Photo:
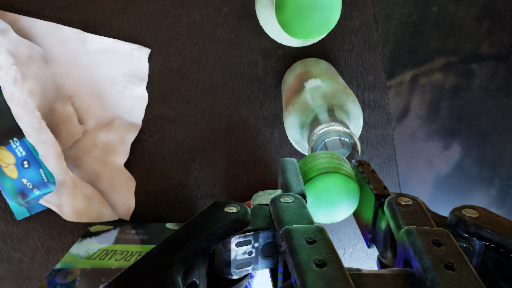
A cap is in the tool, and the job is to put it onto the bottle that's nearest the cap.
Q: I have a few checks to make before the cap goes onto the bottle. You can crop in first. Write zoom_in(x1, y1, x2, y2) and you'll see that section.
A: zoom_in(250, 80, 390, 220)
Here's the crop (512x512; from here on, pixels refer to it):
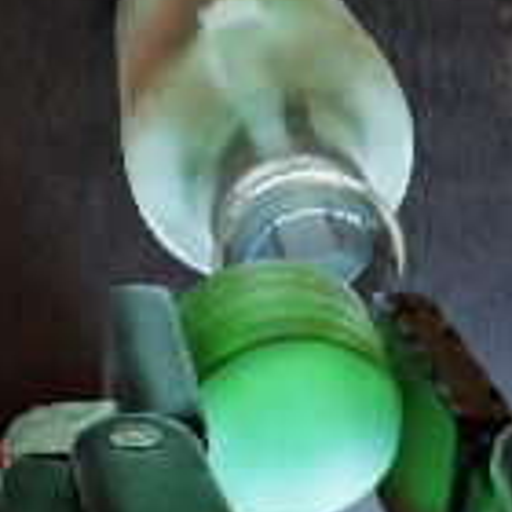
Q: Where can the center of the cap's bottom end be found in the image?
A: (264, 350)
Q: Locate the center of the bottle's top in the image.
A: (328, 317)
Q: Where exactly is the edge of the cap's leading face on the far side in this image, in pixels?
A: (290, 433)
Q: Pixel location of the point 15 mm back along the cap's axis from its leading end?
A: (285, 421)
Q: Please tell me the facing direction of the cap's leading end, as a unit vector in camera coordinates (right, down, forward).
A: [0.00, -0.45, 0.89]
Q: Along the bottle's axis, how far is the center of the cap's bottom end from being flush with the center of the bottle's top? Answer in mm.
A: 4.5 mm
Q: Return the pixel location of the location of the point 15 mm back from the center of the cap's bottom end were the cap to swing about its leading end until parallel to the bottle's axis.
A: (279, 410)
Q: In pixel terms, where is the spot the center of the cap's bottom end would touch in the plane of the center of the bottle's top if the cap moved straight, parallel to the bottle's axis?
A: (260, 334)
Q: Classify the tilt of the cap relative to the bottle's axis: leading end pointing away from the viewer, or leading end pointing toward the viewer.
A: Toward
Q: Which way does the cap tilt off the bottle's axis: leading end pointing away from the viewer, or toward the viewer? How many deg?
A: Toward, 6°
